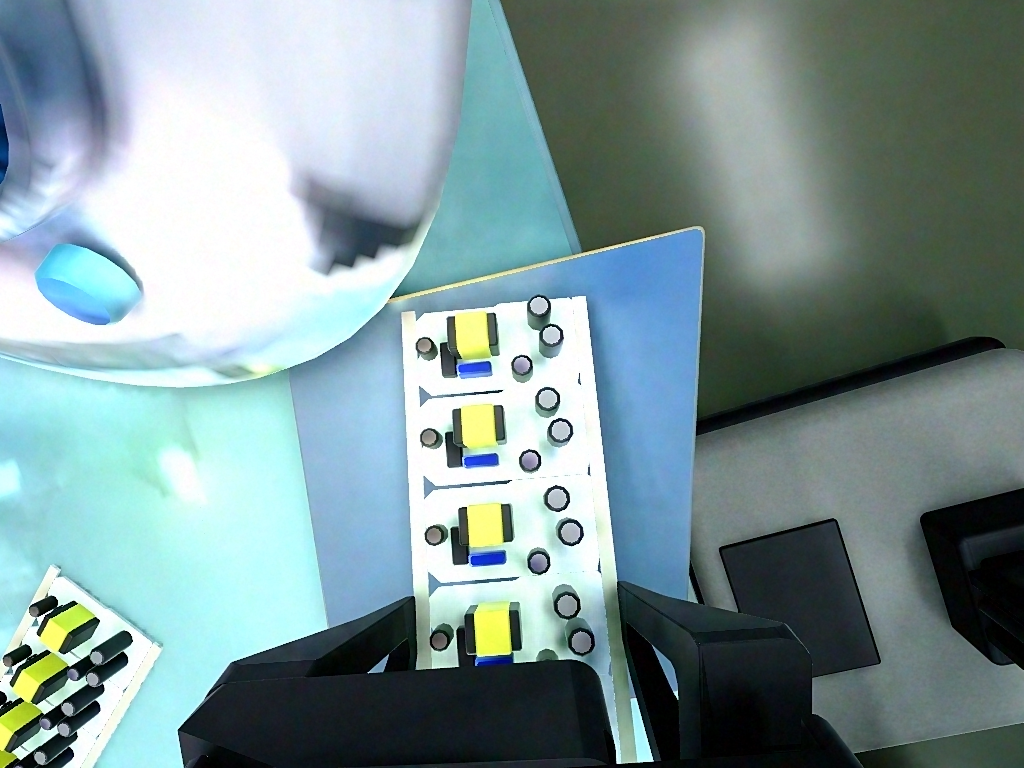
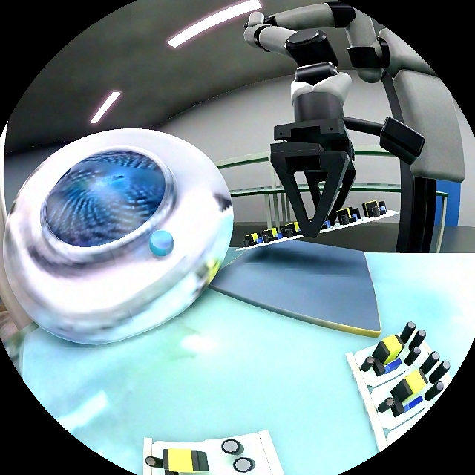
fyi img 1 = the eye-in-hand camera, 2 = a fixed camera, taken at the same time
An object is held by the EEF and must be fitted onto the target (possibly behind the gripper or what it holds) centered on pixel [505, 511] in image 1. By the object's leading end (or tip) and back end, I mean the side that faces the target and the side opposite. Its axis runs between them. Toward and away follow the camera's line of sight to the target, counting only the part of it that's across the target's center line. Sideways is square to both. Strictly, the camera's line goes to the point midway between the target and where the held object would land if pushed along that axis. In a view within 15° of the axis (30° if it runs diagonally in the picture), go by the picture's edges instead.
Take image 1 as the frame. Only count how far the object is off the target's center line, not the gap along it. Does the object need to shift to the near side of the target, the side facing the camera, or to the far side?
near

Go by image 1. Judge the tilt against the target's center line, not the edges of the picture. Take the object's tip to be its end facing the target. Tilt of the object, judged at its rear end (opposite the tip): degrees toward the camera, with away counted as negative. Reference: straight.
19°

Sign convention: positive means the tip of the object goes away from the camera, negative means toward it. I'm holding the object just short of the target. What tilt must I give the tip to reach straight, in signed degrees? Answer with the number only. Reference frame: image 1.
-19

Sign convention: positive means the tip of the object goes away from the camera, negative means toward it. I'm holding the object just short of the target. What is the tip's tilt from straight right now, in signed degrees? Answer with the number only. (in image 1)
19

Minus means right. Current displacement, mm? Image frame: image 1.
-12.8 mm
